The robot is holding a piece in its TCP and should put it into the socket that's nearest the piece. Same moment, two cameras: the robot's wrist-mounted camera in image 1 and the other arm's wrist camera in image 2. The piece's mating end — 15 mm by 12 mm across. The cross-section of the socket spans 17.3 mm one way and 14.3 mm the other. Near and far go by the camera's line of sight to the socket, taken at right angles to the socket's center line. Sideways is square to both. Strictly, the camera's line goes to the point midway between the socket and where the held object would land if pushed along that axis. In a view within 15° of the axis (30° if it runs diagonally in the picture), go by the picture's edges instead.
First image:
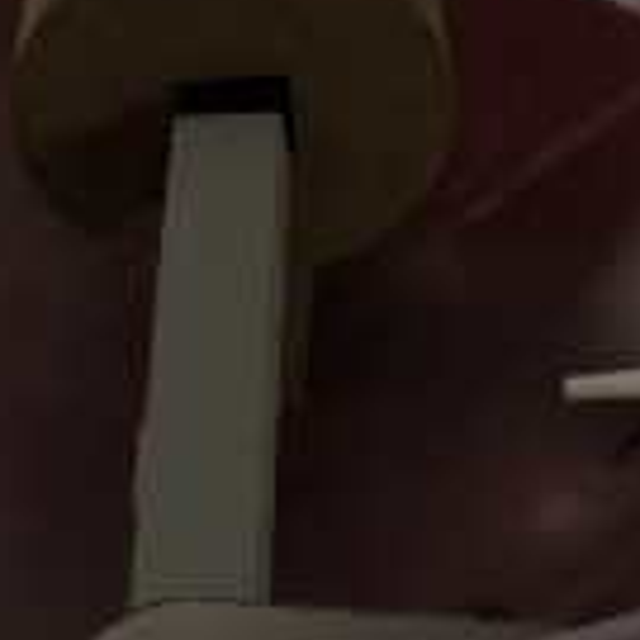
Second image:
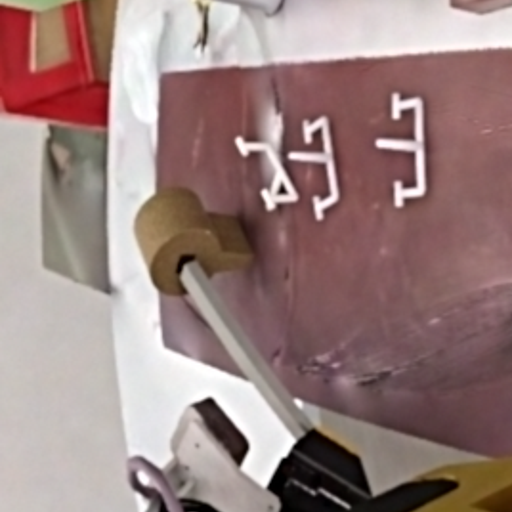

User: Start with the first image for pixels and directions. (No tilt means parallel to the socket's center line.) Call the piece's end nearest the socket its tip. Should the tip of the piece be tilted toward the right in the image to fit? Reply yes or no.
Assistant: no

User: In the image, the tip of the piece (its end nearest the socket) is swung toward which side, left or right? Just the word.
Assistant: right

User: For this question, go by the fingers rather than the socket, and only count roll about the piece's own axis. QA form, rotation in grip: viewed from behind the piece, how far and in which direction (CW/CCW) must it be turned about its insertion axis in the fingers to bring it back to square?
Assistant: 13.0° CW

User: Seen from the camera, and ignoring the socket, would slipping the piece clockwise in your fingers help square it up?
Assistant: Yes

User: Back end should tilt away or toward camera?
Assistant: toward

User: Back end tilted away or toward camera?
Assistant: away
